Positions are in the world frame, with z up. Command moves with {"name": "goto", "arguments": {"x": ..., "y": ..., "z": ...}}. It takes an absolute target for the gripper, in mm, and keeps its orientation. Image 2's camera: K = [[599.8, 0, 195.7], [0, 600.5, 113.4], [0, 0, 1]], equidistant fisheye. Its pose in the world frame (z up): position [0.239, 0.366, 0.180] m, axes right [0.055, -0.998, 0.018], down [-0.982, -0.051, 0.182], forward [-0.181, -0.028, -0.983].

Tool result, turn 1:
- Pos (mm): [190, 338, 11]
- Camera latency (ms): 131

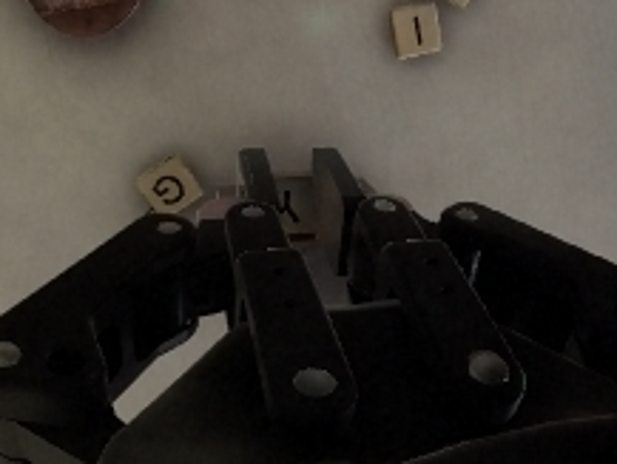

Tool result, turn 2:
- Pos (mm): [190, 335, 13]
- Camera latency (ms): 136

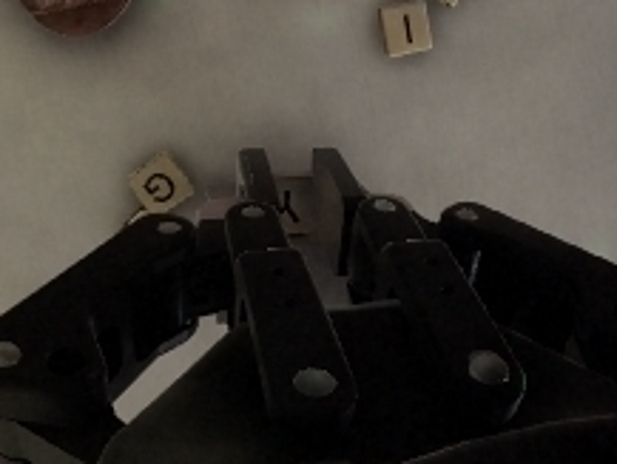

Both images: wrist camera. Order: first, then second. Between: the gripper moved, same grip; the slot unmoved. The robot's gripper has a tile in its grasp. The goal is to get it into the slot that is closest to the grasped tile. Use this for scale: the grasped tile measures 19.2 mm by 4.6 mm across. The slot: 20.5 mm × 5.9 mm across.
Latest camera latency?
136 ms
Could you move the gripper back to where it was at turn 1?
{"name": "goto", "arguments": {"x": 190, "y": 338, "z": 11}}
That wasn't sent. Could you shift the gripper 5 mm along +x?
{"name": "goto", "arguments": {"x": 195, "y": 335, "z": 13}}
